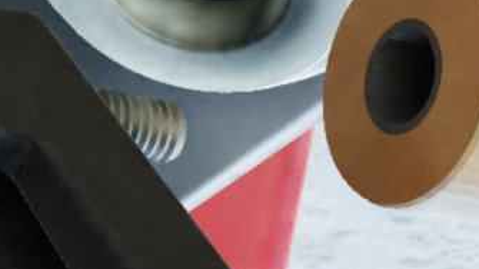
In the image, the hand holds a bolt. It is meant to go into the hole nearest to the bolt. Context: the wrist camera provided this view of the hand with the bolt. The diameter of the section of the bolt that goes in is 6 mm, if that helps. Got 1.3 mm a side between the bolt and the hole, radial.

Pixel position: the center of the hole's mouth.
(402,76)

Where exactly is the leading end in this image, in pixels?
(174,134)

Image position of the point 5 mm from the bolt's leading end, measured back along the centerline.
(127,125)

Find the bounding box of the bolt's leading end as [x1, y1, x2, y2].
[159, 103, 189, 165]

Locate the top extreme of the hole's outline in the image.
(411,28)

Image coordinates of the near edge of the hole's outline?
(433,81)

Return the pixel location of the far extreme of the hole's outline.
(371,71)

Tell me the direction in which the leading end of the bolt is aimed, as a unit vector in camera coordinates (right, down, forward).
[0.88, 0.19, 0.43]

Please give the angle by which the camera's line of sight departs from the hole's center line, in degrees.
51°

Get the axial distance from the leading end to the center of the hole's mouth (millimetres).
8.3 mm

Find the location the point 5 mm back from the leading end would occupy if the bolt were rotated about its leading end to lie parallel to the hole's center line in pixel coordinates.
(129,125)

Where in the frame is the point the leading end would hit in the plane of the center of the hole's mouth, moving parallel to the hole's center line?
(245,147)

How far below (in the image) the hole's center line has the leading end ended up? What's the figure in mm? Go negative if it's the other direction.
+9.3

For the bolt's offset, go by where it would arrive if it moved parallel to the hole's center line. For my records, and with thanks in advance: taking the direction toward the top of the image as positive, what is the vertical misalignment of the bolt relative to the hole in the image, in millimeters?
-9.3 mm

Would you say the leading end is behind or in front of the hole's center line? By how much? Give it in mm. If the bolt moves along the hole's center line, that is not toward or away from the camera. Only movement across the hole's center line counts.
behind, 21.6 mm

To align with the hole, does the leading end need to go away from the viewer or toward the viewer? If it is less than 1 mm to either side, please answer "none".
toward

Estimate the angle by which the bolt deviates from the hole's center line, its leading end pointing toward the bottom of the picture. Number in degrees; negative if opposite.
-1

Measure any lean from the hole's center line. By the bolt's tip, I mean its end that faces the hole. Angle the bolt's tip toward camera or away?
away

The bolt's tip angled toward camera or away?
toward
